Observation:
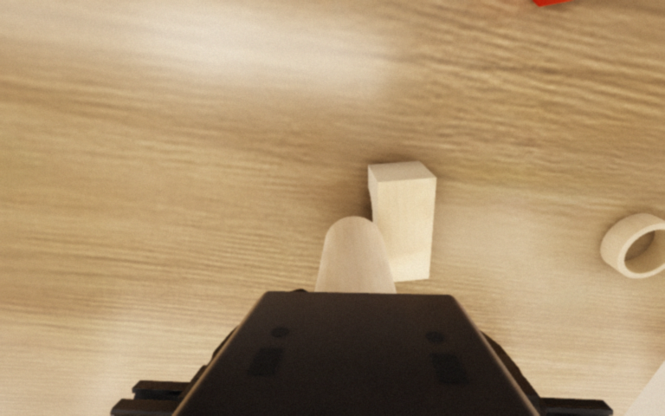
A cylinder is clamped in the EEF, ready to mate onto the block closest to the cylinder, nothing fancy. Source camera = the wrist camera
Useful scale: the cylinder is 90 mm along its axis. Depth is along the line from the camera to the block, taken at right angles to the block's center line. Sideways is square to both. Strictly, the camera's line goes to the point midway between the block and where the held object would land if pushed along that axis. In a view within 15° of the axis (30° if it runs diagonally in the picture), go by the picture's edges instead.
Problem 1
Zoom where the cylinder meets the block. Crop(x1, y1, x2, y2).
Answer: crop(180, 90, 460, 370)
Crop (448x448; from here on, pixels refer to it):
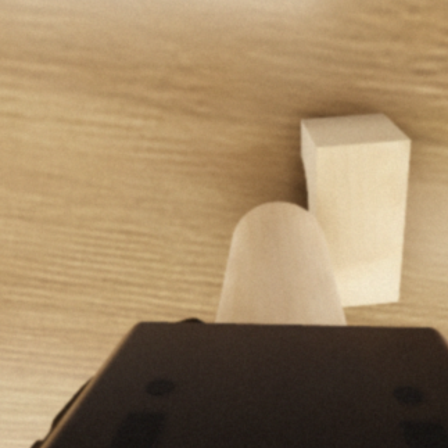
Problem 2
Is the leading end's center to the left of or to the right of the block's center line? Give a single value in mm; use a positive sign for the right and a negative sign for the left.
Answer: -26.7
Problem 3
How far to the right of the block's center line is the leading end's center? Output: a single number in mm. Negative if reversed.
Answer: -26.7
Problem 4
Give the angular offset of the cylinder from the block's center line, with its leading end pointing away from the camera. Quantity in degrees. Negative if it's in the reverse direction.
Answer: 11
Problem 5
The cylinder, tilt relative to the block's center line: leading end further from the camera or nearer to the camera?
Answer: further
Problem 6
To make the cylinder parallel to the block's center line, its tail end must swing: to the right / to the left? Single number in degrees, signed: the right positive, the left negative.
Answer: 3
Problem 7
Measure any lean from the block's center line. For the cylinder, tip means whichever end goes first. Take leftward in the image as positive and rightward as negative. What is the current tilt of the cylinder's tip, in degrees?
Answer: -3°
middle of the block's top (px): [360, 230]
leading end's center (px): [278, 245]
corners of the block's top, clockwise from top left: [316, 147], [411, 139], [399, 302], [316, 310]
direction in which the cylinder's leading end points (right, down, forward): [0.05, -0.28, 0.96]
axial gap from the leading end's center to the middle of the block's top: 5.5 mm
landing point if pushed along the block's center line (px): [276, 236]
